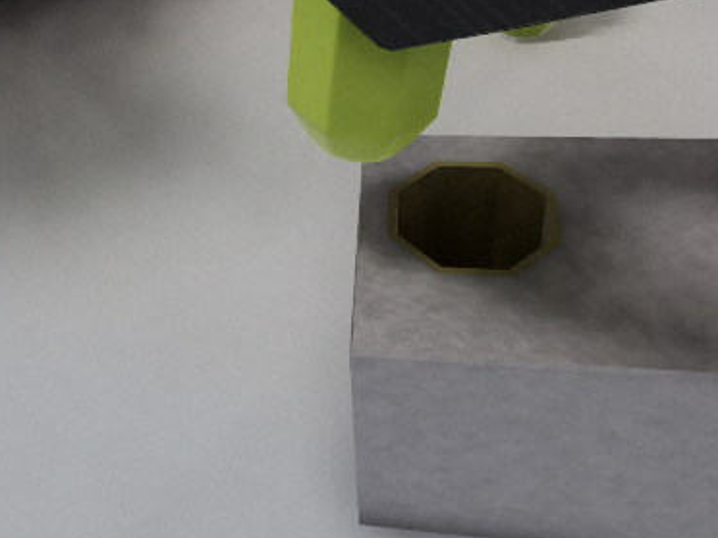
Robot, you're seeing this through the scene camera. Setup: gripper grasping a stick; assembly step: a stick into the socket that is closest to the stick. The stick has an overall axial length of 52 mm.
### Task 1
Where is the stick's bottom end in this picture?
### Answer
x=356, y=130

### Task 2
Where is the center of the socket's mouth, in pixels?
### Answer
x=471, y=214

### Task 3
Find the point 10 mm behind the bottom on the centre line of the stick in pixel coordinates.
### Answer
x=364, y=70

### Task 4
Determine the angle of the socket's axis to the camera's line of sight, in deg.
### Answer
46

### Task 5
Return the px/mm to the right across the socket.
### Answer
7.6

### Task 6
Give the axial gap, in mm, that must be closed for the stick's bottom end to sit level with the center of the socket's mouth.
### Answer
15.5 mm

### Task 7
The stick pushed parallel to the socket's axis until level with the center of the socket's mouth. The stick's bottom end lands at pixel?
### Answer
x=359, y=216

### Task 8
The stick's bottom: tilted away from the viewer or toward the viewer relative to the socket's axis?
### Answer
Away

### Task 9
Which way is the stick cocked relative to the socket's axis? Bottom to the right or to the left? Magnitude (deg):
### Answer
7° left

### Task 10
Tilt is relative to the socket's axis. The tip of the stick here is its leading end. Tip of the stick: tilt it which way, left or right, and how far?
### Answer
7° to the right

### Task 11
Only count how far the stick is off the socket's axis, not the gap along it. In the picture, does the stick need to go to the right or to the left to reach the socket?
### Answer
It needs to go to the right.

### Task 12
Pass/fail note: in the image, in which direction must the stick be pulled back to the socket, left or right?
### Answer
Right
